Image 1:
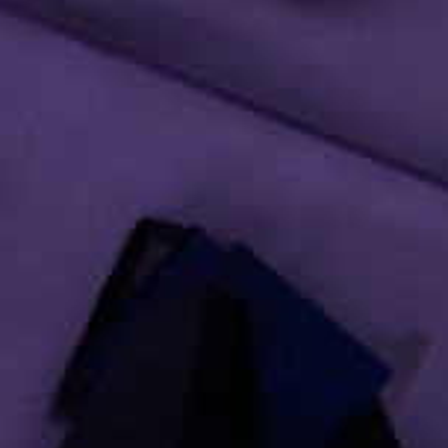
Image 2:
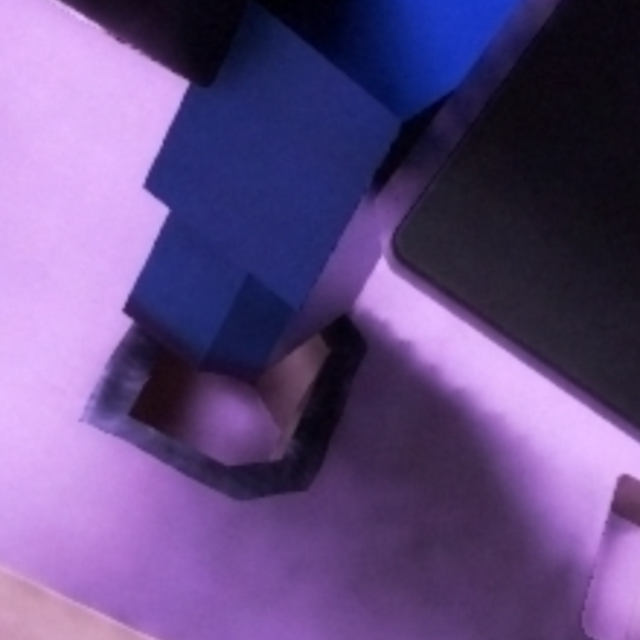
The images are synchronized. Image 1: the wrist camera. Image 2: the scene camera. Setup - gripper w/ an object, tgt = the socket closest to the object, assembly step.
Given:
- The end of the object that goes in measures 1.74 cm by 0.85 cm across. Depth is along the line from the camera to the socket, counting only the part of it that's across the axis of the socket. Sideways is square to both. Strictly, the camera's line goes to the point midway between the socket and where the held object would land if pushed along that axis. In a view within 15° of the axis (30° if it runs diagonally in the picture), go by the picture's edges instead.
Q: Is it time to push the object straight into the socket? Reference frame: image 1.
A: Not yet. Turn the object 17° anticlockwise, as seen from its back end. Shift the object 2.3 mm to the left and 2.5 mm away from the viewer. Then slide it straight in.
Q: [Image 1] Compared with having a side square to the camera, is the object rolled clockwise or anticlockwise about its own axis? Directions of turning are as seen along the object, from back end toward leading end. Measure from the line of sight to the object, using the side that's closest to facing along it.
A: Anticlockwise
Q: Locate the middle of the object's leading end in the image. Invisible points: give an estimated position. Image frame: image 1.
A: [165, 315]
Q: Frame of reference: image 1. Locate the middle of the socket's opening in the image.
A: [152, 336]
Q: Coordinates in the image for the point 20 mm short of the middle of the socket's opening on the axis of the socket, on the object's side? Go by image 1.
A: [232, 427]
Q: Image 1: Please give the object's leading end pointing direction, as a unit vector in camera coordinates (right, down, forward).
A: [-0.34, -0.28, 0.90]
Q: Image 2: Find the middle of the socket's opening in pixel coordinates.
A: [242, 364]
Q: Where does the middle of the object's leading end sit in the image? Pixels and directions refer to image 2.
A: [253, 300]
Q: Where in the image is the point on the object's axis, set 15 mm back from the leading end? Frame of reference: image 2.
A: [343, 131]
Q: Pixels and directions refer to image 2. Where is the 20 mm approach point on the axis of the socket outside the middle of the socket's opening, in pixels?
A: [365, 143]
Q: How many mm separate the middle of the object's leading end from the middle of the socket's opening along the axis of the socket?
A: 2.6 mm
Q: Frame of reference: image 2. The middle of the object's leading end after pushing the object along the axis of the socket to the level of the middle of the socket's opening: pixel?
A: [239, 327]
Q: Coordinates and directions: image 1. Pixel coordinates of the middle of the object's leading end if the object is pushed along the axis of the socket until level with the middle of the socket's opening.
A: [155, 304]
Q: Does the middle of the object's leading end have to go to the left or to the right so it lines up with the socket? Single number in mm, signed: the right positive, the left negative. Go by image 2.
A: 1.3
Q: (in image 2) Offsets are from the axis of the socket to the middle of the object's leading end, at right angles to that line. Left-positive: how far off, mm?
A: 1.3 mm
